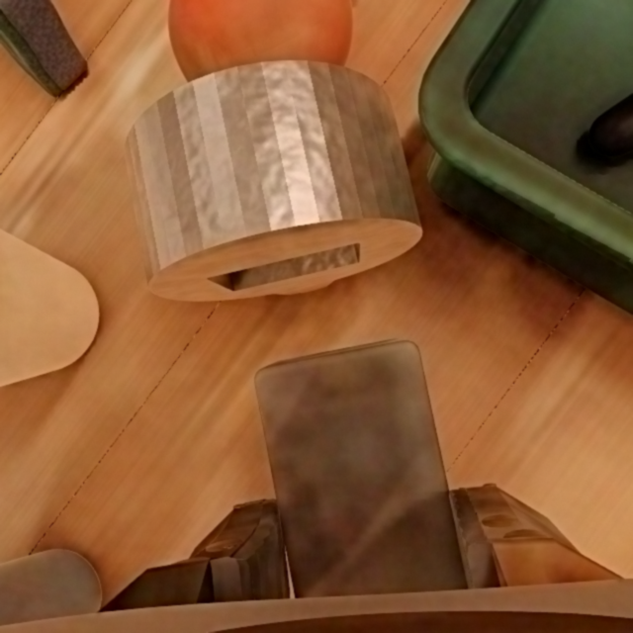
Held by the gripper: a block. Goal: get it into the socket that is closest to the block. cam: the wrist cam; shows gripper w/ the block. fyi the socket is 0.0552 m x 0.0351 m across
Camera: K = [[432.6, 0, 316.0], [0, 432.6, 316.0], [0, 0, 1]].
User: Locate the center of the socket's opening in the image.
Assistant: (289, 269)
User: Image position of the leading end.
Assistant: (334, 351)
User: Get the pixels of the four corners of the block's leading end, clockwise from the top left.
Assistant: (253, 369), (271, 361), (400, 336), (414, 338)
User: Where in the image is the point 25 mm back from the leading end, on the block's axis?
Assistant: (348, 422)
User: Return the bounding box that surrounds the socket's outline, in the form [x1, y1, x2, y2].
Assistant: [205, 242, 360, 291]
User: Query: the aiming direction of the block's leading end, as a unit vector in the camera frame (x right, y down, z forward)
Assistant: [-0.19, -0.98, 0.04]
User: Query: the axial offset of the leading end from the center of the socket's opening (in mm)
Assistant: 34.3
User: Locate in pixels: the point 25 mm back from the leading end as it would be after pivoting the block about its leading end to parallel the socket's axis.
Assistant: (349, 422)
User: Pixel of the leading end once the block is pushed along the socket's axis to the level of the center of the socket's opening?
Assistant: (314, 257)
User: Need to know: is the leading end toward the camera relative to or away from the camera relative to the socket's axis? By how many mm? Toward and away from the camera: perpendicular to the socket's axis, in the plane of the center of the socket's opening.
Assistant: 11.6 mm toward
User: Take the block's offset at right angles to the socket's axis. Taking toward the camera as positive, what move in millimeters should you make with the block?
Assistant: -11.6 mm
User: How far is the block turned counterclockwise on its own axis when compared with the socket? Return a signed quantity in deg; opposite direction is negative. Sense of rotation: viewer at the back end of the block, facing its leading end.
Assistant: -1
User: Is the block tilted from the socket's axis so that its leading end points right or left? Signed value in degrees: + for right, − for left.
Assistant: 1
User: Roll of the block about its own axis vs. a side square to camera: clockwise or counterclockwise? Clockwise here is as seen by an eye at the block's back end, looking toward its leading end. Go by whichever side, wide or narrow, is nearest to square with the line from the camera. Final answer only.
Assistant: Counterclockwise
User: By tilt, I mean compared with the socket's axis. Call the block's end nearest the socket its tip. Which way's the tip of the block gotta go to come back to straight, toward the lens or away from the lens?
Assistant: Away
